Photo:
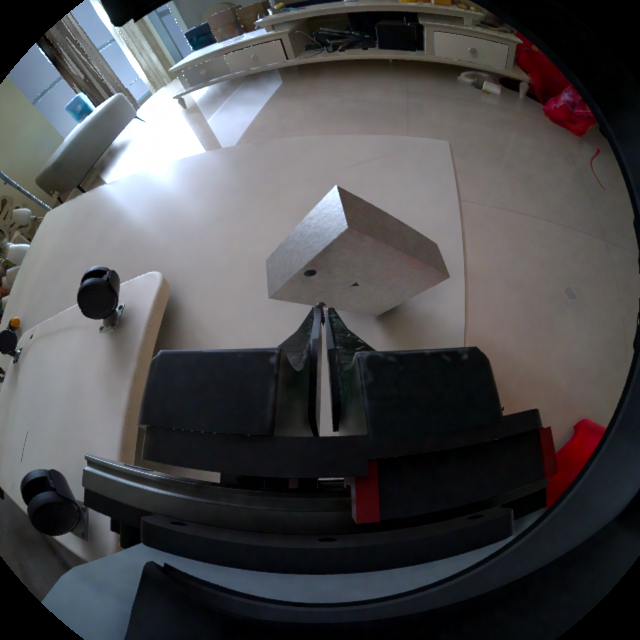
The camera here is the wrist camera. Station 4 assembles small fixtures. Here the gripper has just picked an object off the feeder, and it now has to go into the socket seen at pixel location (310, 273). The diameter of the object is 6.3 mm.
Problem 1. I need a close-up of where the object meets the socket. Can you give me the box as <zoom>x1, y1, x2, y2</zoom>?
<zoom>270, 240, 370, 340</zoom>
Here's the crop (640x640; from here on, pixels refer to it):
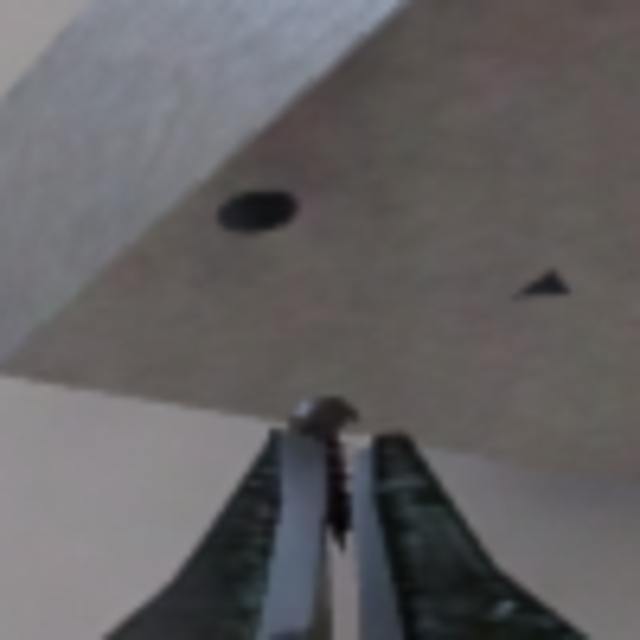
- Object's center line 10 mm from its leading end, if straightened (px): [336, 512]
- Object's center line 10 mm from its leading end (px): [337, 518]
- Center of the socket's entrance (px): [257, 212]

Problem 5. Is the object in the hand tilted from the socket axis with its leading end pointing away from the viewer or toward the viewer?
Toward

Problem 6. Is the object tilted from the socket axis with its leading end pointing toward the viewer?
Yes
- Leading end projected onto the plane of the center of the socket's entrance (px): [298, 273]
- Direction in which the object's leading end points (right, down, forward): [-0.16, -0.98, 0.14]
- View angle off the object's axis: 78 degrees
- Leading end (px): [319, 403]

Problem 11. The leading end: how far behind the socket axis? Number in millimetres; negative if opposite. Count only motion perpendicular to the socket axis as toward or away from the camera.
11.5

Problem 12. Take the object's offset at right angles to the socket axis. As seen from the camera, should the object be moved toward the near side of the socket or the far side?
near
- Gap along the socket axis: 12.6 mm

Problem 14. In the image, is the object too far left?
No

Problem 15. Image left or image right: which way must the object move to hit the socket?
Image left
